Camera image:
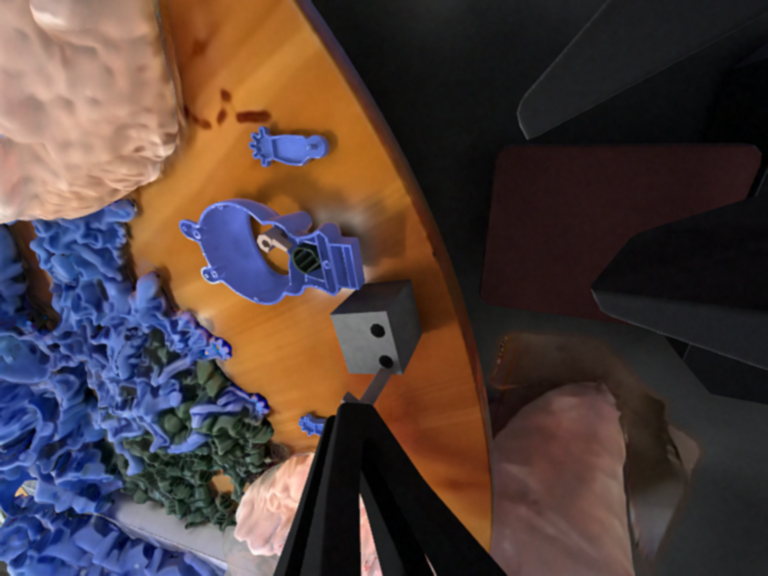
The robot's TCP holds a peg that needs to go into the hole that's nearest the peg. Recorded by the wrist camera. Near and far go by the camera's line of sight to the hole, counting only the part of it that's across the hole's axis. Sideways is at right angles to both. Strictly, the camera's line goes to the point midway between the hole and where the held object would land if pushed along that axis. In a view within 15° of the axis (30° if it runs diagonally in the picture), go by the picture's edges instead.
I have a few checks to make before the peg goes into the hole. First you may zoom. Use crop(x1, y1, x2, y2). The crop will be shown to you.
crop(320, 320, 420, 420)
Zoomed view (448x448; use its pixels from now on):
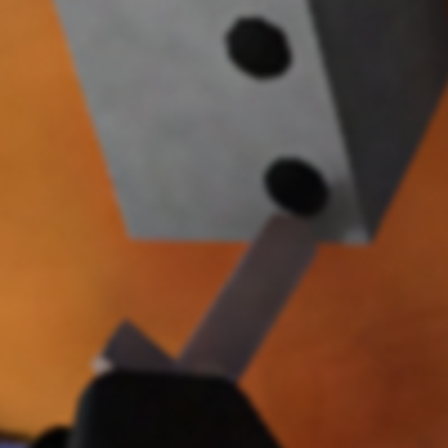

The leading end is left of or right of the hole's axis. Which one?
right

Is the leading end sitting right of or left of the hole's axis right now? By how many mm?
2.2 mm right

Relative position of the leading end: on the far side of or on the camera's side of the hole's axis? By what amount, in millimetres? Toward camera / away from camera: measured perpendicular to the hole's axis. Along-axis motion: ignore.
3.3 mm to the far side

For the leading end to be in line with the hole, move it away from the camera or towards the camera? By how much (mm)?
3.3 mm towards

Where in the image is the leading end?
(290, 236)

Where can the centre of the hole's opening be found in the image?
(296, 186)

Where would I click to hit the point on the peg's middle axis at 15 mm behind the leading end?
(233, 328)

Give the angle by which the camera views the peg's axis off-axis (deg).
44

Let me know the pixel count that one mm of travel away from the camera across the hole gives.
7.1

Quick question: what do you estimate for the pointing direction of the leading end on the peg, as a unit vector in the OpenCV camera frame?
[0.38, -0.38, 0.85]

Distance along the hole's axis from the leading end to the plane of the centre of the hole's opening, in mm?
3.4 mm

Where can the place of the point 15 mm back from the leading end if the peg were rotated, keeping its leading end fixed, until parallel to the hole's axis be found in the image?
(238, 330)

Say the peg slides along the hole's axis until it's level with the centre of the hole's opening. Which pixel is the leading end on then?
(301, 217)
